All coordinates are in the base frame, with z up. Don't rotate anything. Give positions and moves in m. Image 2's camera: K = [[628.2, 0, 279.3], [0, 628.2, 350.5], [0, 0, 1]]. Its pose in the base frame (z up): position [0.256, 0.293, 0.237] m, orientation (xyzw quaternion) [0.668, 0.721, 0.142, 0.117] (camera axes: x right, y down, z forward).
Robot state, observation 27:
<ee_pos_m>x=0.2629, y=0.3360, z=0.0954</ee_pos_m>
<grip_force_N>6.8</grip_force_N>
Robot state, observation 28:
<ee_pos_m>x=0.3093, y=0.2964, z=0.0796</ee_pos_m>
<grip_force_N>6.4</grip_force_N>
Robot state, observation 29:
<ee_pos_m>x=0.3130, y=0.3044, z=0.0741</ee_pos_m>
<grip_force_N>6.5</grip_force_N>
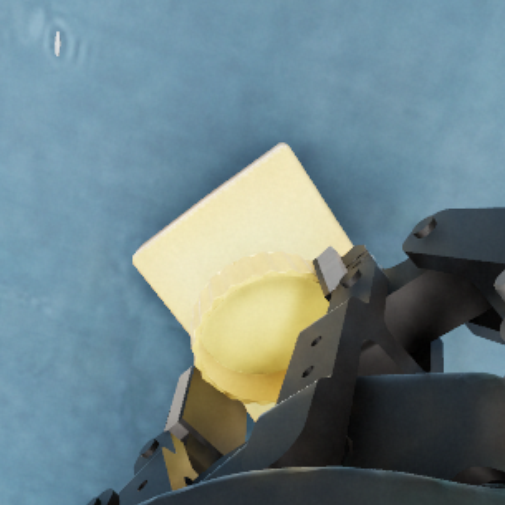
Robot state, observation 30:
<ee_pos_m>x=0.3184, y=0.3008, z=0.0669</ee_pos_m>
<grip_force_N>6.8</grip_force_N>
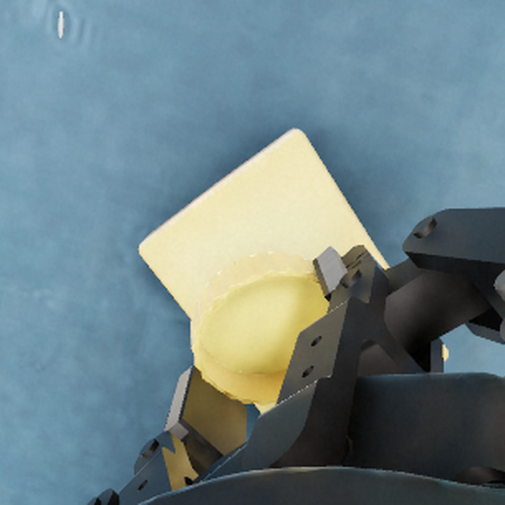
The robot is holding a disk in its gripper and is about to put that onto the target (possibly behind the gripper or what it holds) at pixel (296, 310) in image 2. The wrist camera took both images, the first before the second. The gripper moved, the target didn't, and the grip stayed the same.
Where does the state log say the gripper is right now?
x=0.3184, y=0.3008, z=0.0669

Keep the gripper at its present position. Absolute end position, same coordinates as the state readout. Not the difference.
x=0.3184, y=0.3008, z=0.0669
